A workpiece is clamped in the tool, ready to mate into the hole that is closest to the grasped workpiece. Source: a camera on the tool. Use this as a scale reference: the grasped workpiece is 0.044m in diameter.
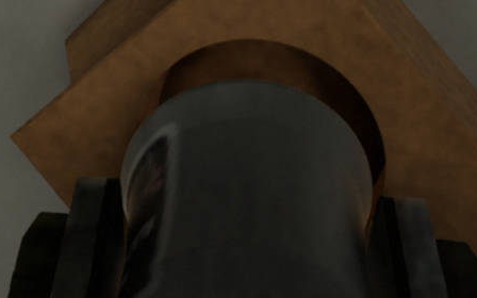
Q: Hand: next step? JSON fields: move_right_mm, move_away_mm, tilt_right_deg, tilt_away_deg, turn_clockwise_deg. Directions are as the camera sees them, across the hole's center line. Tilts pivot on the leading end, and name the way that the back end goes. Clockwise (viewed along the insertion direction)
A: {"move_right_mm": -0.2, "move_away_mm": -2.3, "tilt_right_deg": -13, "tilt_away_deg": -5, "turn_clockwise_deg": 0}
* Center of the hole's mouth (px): (254, 160)
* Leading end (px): (243, 186)
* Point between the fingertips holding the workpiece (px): (244, 223)
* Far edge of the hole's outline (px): (208, 260)
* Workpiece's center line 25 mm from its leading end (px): (243, 274)
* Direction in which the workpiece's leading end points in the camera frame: [0.14, -0.41, 0.90]
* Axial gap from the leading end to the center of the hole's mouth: 7.1 mm
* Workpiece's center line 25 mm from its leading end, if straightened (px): (214, 250)
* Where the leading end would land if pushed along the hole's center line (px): (250, 171)
